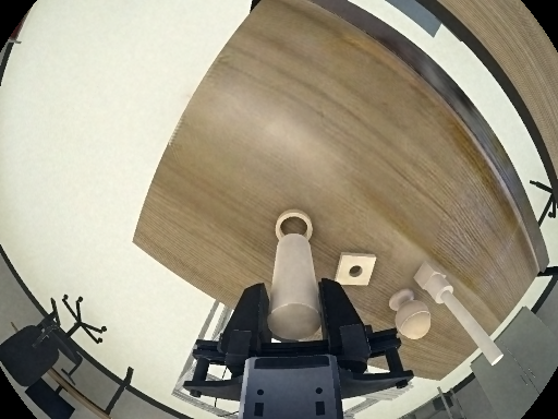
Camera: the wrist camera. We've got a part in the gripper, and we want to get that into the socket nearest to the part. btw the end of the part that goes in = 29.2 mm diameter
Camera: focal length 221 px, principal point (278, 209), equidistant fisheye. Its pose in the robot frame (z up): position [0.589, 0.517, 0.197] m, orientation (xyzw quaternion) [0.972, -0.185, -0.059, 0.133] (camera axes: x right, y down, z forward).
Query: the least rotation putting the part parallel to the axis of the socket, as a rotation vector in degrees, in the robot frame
[-1, -1, 0]
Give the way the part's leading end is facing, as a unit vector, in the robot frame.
[-0.01, 0.01, -1.00]
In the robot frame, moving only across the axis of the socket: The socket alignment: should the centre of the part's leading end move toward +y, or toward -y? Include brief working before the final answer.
Move to the right ≈ 0.1 mm, along [0.93, -0.36, 0.00]
Move further from the camera ≈ 4.0 mm, along [-0.36, -0.93, 0.00]
y: 0.1 × -0.36 + 4.0 × -0.93 = -3.8 mm
Answer: -y
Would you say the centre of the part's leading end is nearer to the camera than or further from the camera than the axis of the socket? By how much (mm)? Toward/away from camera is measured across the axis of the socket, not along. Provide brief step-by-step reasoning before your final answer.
Leading end at (293, 248), socket at (293, 230)
Gap along the axis ≈ 52.8 mm
Pushed straight in, it lands at (293, 227)
Its miss has a component of 3.3 px nearer to the camera
Scale that way ≈ 0.84 px/mm
Offset = 3.3 / 0.84 = 3.9 mm
Answer: nearer, 3.9 mm
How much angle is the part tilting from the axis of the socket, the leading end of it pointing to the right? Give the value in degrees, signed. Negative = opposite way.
-1
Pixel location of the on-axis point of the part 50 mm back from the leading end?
(294, 281)
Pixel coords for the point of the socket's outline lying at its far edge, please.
(293, 244)
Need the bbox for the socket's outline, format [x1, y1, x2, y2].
[279, 216, 308, 243]
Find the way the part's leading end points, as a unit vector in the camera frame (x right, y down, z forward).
[0.05, -0.28, 0.96]
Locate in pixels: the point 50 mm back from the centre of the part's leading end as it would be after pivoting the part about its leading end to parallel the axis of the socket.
(293, 280)
